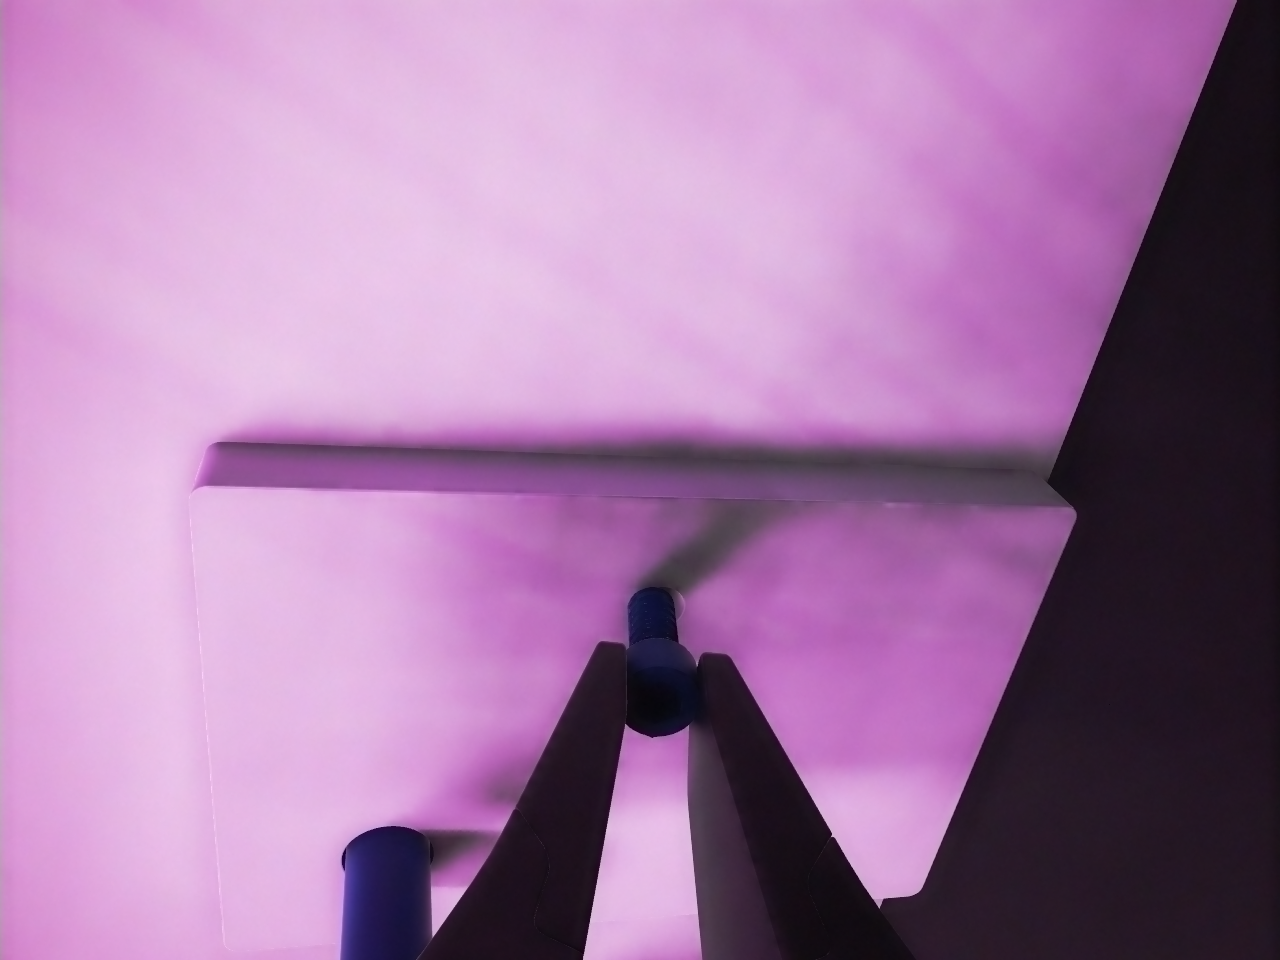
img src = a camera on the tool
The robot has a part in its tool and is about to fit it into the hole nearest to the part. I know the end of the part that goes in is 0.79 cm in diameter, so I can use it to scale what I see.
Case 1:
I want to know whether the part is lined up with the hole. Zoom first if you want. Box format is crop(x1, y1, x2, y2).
crop(560, 510, 820, 770)
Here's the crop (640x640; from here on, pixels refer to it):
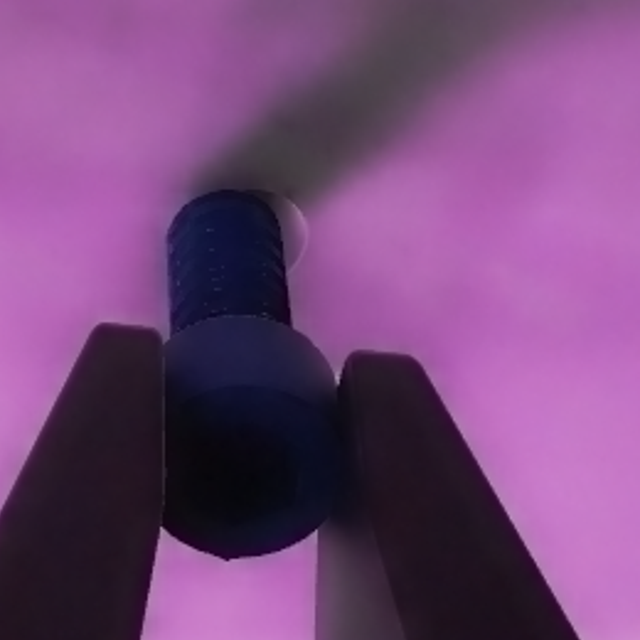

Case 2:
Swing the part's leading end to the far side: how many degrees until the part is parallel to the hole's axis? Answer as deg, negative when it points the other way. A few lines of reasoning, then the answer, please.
Leading end at (223, 236)
20 mm back along its center line: (236, 399)
If it were straight, that would be at (291, 431)
The difference has a component of 43.5 px to the near side
At about 11.98 px/mm, that's 43.5 / 11.98 = 3.6 mm
Its rear end leans asin(3.6 / 20) = 10° that way, so its leading end points to the far side
Answer: -10

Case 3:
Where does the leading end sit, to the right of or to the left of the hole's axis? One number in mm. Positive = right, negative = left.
-1.2

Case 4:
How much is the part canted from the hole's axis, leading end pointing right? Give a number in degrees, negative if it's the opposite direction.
7

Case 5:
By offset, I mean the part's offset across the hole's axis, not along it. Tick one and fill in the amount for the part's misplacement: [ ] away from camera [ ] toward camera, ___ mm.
Toward camera, 3.3 mm

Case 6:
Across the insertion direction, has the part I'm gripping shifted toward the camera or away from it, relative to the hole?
It has shifted toward the camera.
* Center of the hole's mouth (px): (244, 242)
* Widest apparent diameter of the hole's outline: 125 px
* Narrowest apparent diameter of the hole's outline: 96 px
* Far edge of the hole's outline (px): (260, 288)
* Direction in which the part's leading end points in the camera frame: [-0.03, -0.38, 0.92]
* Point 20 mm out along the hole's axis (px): (312, 433)
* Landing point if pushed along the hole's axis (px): (216, 214)
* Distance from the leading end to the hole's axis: 3.5 mm
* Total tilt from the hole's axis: 13°
